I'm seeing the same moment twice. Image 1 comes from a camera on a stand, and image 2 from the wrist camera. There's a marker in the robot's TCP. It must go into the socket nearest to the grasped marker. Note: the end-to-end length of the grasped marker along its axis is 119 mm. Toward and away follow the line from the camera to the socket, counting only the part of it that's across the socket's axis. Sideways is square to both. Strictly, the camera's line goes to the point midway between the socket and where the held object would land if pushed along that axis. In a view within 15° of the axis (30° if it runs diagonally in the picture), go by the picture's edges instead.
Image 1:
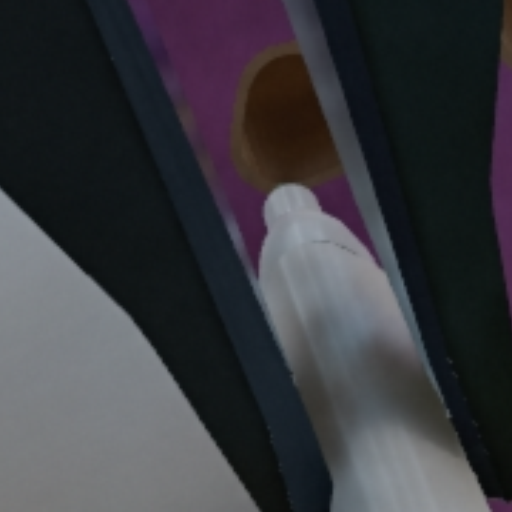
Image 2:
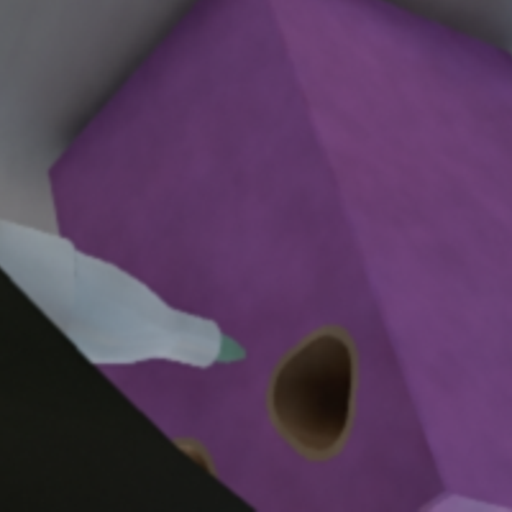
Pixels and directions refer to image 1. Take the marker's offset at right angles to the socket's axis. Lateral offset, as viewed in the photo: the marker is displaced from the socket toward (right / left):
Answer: Left
